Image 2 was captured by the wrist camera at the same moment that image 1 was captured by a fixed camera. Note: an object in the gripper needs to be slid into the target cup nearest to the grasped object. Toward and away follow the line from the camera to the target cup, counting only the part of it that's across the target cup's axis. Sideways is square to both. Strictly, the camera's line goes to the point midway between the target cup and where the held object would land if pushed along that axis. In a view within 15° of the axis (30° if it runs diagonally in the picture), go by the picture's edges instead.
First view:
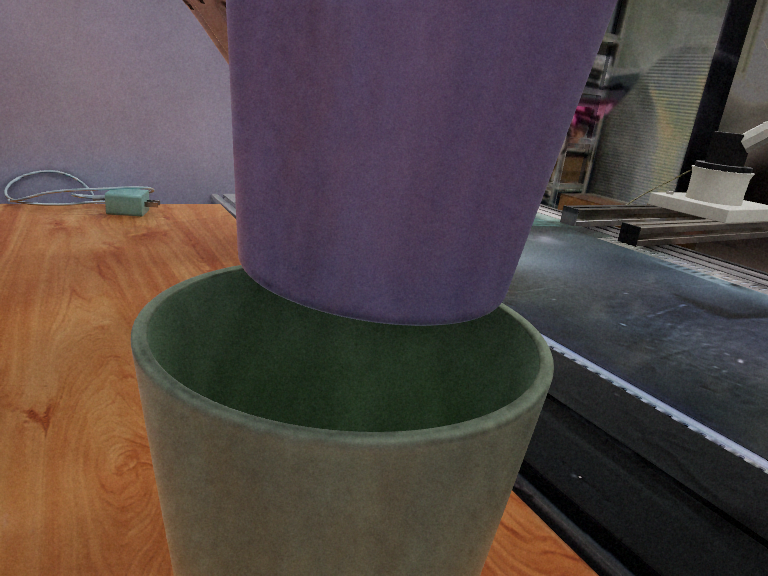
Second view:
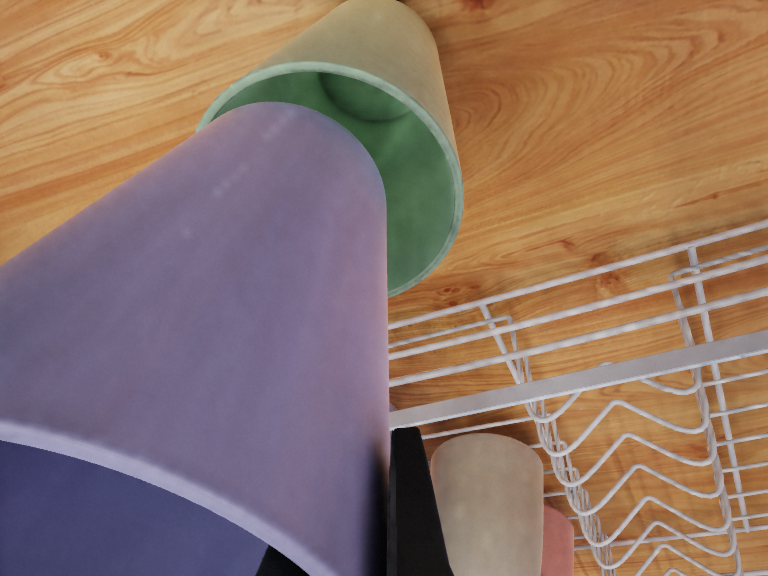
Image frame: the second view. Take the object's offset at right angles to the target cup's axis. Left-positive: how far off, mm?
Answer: 10.8 mm
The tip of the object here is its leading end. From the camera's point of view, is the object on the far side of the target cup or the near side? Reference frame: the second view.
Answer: The near side
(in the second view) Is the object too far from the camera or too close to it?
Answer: Too close to the camera, by 0.8 mm.
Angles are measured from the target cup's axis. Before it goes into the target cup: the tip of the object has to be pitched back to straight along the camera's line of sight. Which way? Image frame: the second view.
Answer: Toward the lens
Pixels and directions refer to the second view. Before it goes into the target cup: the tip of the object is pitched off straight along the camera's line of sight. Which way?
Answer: Away from the lens
